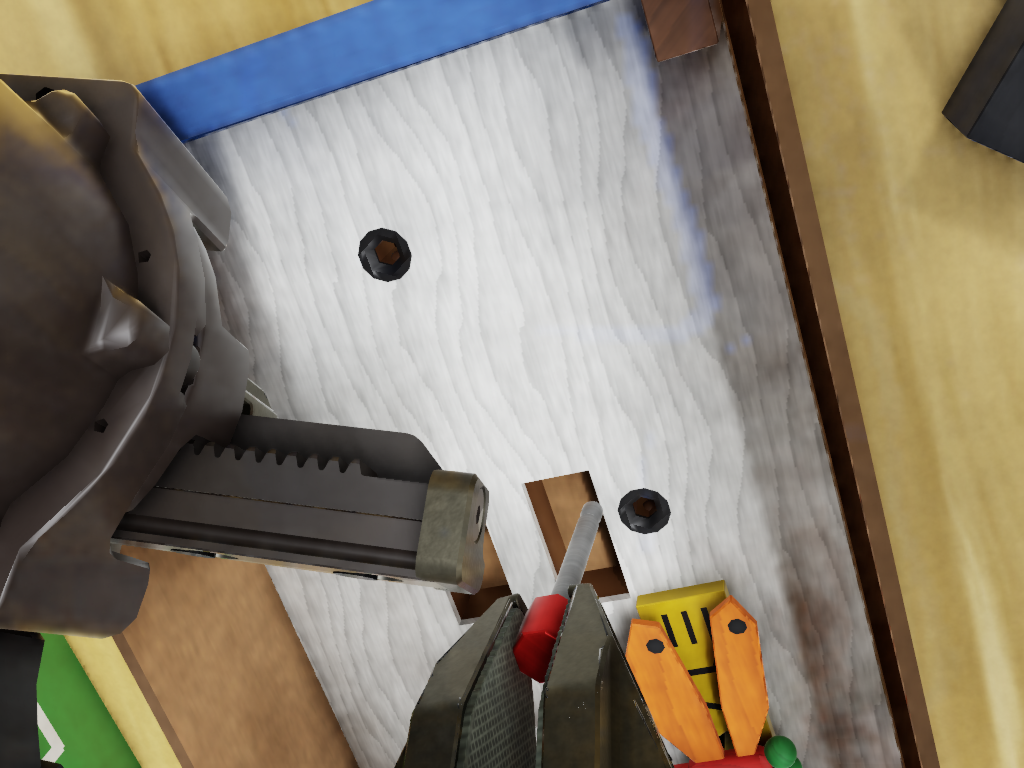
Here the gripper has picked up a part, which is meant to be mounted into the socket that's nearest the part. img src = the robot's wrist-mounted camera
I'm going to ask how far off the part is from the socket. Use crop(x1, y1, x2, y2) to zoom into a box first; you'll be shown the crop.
crop(520, 420, 730, 630)
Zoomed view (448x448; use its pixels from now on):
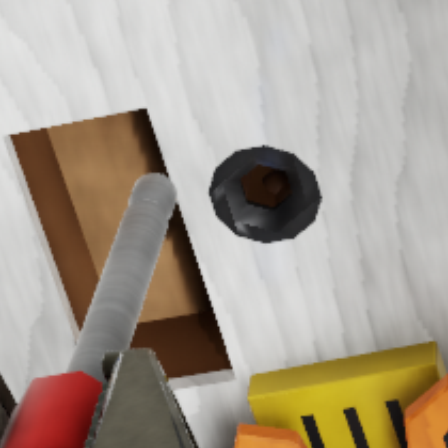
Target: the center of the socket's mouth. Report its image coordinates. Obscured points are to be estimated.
(264, 194)
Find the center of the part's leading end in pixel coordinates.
(159, 180)
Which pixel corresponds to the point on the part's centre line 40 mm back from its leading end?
(76, 422)
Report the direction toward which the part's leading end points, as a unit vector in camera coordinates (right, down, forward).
[0.23, -0.34, 0.91]
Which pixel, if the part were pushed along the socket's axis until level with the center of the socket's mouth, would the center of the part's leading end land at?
(162, 166)
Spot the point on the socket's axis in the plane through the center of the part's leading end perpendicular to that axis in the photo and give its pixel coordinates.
(262, 209)
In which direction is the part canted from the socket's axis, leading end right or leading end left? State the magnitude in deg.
right, 2 degrees
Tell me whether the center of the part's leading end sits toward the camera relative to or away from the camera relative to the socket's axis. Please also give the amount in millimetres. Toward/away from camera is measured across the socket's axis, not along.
toward, 1 mm
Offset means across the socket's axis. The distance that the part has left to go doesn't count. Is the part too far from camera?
No
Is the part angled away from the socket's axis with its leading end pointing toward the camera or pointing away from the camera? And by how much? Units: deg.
away, 3 degrees
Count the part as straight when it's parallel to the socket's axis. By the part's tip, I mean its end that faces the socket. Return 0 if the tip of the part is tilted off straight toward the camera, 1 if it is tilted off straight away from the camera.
1
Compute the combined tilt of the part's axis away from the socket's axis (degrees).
4 degrees
